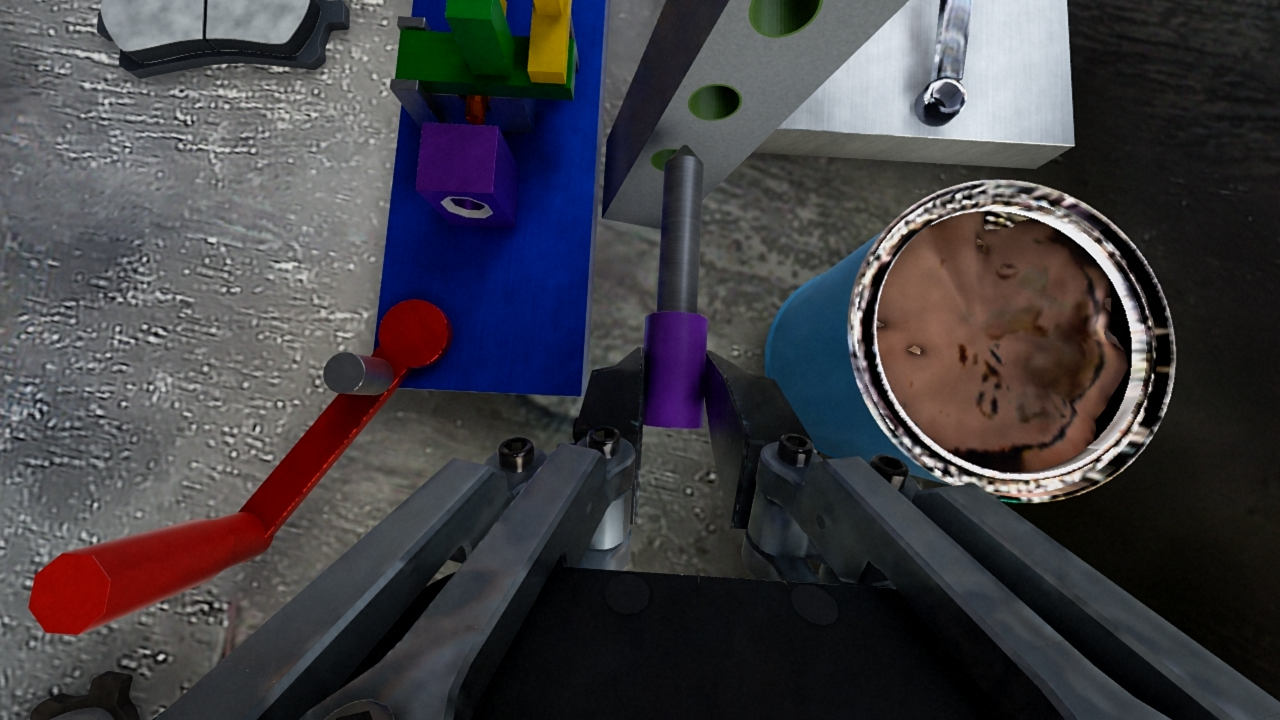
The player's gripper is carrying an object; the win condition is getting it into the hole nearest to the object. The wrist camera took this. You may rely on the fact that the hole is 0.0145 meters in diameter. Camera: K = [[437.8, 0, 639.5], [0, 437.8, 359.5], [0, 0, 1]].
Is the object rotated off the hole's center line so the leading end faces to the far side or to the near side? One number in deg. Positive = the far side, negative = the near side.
-1
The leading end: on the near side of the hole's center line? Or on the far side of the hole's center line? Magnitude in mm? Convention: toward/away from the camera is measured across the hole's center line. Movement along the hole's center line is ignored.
4 mm to the far side
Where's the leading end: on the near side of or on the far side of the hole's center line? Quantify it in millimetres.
4 mm to the far side
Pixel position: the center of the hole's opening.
[714, 103]
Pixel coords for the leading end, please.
[685, 146]
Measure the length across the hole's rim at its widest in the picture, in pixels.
50
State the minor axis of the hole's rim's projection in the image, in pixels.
33
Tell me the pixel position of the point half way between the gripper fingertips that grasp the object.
[672, 356]
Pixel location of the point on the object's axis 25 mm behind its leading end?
[681, 225]
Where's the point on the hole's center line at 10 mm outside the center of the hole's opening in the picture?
[713, 134]
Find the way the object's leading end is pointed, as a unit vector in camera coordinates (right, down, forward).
[0.06, -0.99, 0.09]
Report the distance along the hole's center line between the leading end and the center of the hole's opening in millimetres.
11 mm
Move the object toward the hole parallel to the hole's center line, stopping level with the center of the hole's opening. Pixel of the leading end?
[686, 112]
